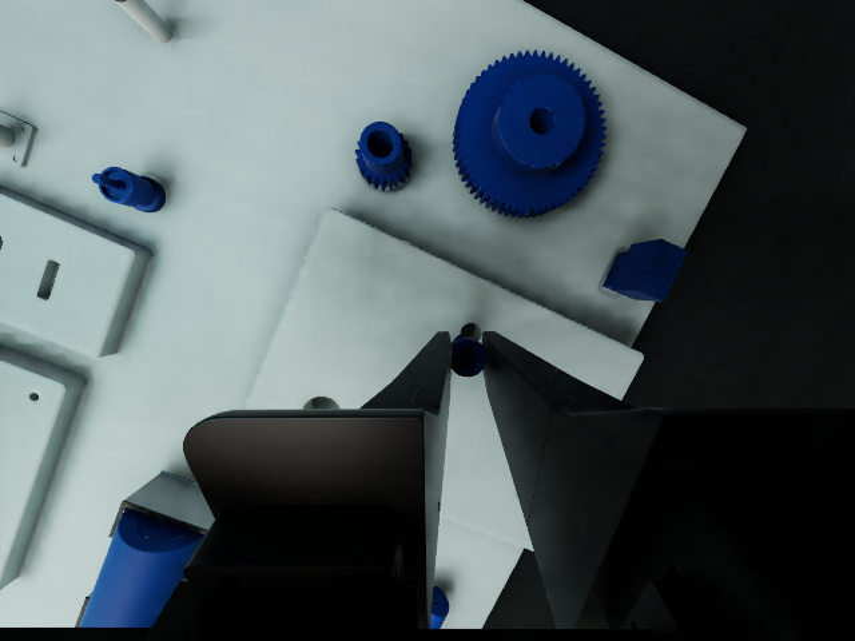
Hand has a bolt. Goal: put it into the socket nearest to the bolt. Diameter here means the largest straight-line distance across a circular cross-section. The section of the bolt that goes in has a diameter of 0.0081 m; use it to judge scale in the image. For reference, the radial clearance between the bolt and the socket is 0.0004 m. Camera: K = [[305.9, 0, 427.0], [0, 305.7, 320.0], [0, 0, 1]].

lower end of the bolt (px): [462, 343]
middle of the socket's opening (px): [471, 333]
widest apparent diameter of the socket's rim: 21 px
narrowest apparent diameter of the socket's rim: 21 px
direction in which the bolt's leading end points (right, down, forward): [0.05, -0.10, 0.99]
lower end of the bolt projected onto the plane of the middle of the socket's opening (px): [462, 343]
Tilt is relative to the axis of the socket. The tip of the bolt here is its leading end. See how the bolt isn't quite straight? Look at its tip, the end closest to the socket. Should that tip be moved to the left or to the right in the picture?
Left
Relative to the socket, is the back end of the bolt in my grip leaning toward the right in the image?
No
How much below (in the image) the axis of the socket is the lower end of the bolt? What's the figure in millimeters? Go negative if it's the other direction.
4.3
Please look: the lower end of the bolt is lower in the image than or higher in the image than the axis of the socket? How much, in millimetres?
lower, 4.3 mm
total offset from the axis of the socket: 5.7 mm
